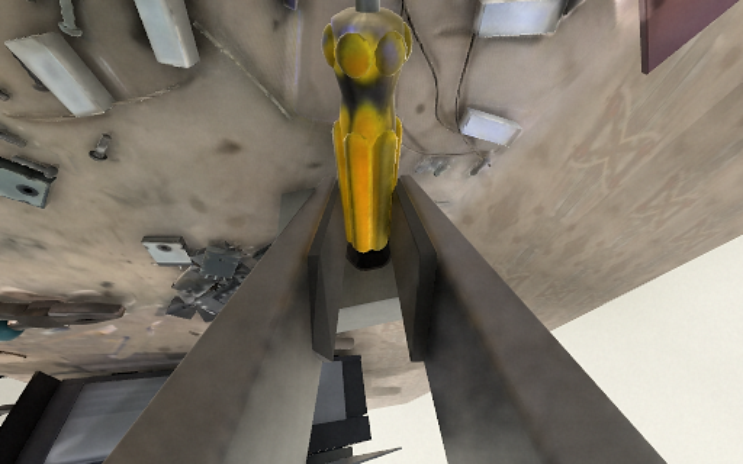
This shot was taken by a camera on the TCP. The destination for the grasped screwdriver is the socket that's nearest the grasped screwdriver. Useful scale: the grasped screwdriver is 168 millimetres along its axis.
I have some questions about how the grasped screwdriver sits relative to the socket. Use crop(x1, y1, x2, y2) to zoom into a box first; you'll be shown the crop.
crop(230, 30, 540, 340)
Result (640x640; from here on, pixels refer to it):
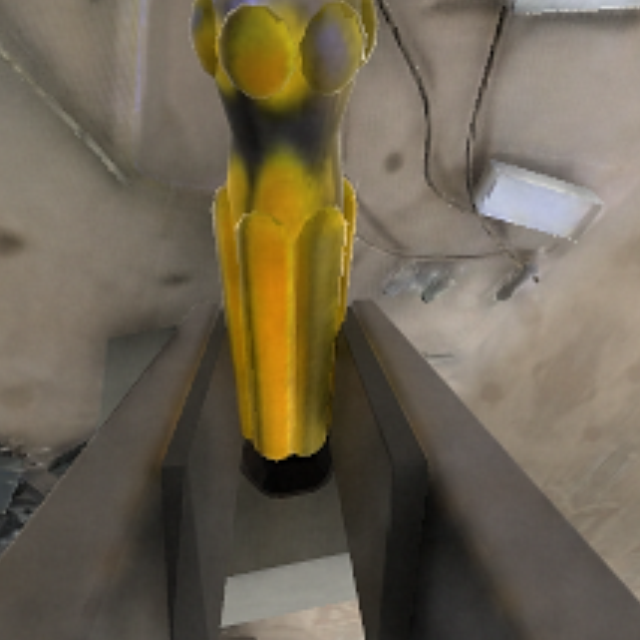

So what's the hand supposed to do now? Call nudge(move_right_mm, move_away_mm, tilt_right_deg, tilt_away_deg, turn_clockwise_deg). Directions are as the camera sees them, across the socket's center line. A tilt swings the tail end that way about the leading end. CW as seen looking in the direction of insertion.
nudge(-0.2, 1.7, -6, 2, 0)
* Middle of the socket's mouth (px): [289, 453]
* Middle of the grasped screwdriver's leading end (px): [285, 429]
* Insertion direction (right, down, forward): [0.11, 0.64, 0.76]
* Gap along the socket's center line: 1.03 cm
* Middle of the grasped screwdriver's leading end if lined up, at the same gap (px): [283, 423]
